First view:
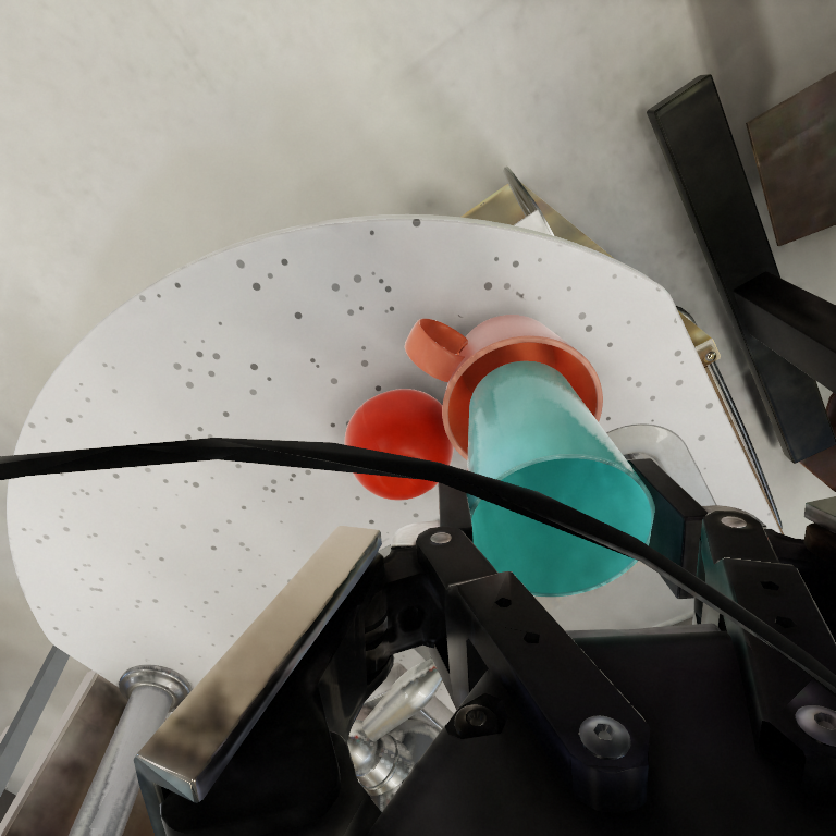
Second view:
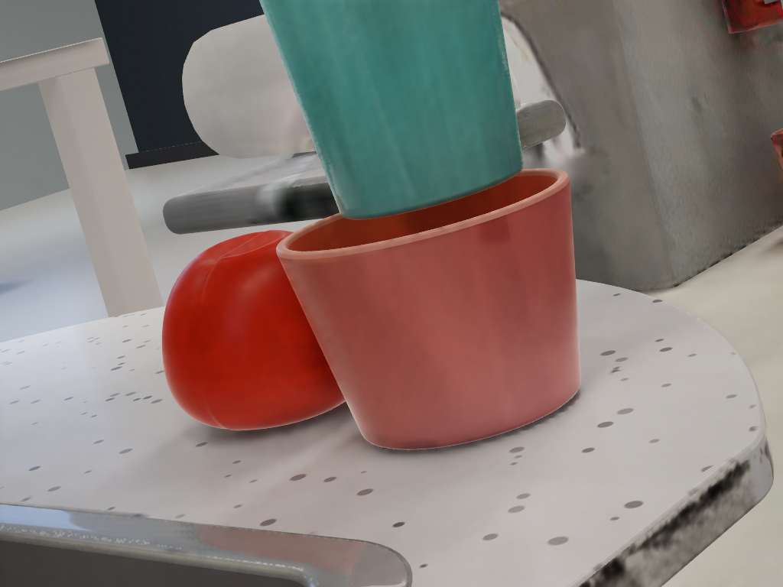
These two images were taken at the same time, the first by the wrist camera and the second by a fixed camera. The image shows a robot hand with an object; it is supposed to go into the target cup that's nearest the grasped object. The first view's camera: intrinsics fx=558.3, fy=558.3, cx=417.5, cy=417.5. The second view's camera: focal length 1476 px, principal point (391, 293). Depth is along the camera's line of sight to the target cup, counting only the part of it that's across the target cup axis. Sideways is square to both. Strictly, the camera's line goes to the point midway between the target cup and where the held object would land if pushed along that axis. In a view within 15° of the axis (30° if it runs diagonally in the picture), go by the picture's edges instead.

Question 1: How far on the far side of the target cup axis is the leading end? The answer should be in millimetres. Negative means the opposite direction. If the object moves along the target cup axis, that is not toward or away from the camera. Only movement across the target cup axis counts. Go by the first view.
-4
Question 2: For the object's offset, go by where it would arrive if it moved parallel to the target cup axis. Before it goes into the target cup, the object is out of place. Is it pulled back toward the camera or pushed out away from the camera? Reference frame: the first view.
Pulled back
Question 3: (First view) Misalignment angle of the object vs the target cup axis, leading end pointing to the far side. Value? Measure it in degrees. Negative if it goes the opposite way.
-1
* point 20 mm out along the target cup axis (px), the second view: (395, 108)
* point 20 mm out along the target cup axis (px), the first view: (531, 441)
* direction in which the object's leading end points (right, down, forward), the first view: [0.01, -0.52, 0.86]
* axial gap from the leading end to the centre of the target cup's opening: 2 mm
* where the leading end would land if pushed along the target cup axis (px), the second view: (435, 203)
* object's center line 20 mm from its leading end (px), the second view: (406, 93)
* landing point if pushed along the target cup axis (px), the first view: (520, 403)
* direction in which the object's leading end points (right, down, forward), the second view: [0.26, 0.95, 0.19]
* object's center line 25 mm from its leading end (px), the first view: (532, 445)
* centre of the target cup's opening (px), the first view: (522, 411)
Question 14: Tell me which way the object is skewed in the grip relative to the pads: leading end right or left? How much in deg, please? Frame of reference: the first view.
1° right
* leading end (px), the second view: (433, 193)
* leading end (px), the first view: (520, 406)
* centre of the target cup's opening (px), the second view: (420, 208)
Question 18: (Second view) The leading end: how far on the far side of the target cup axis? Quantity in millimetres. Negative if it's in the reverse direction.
2
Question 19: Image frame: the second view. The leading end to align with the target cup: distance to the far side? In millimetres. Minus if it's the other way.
-2
